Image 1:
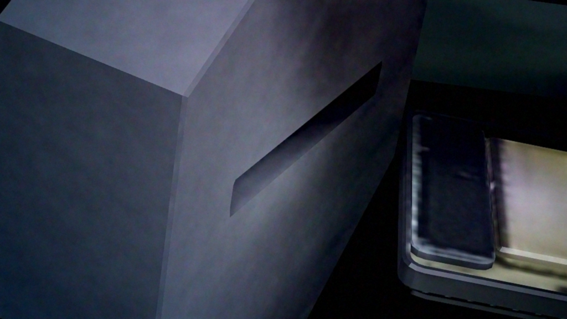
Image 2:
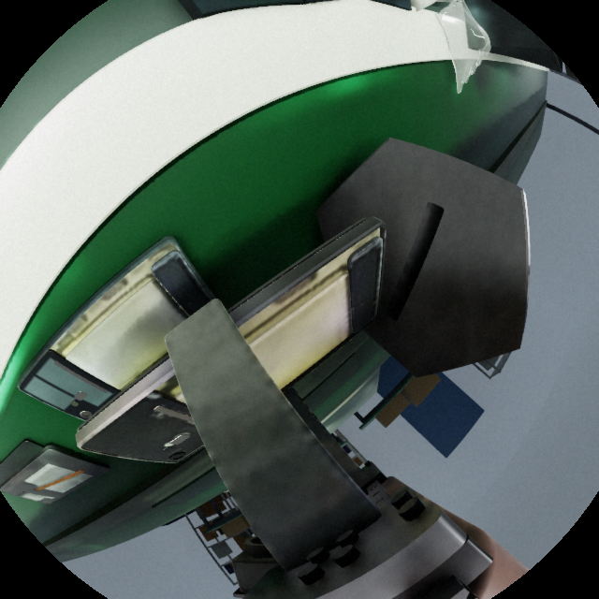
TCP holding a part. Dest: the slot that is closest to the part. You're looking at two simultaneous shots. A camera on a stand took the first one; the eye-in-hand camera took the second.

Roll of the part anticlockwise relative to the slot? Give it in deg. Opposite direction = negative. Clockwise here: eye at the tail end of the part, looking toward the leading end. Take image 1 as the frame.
-1

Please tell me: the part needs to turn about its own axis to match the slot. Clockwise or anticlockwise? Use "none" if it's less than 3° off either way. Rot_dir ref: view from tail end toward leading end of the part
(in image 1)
none

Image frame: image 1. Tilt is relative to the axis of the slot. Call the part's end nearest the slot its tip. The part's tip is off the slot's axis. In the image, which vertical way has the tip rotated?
Down

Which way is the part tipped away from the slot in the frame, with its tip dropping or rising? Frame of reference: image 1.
dropping

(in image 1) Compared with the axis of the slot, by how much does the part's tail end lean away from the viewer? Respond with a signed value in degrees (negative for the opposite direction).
22

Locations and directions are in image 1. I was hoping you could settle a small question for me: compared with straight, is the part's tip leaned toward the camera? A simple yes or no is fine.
Yes

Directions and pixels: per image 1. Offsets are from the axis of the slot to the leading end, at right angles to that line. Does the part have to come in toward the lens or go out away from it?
in

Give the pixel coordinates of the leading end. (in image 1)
[400, 191]

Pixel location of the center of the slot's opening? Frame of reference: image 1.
[311, 132]

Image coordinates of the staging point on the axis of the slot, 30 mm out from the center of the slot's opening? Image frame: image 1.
[419, 176]

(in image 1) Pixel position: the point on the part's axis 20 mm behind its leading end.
[479, 207]

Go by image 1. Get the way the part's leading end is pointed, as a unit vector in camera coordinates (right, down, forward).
[-0.98, -0.19, -0.02]

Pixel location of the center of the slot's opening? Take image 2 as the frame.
[412, 267]

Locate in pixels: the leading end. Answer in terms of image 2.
[378, 274]

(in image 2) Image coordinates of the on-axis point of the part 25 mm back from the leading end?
[343, 302]

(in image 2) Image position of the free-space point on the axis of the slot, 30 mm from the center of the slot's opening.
[384, 281]

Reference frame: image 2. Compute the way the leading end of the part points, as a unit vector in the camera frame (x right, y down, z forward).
[0.79, -0.58, 0.20]

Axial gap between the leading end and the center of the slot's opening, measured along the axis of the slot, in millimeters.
25 mm

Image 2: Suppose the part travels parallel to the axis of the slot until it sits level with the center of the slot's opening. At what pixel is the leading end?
[402, 264]

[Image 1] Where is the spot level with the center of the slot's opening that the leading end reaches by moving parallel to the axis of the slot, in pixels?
[310, 154]

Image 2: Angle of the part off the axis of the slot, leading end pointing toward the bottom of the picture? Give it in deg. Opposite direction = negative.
-13

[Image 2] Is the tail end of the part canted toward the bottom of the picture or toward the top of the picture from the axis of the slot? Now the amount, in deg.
13° down

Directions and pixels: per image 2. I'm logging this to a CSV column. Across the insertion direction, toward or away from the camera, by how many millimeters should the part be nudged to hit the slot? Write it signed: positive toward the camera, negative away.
6

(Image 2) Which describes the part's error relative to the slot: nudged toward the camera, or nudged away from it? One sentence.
It's nudged away from the camera.

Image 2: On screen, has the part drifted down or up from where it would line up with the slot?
Up

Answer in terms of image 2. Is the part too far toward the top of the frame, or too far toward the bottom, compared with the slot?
Too far toward the top
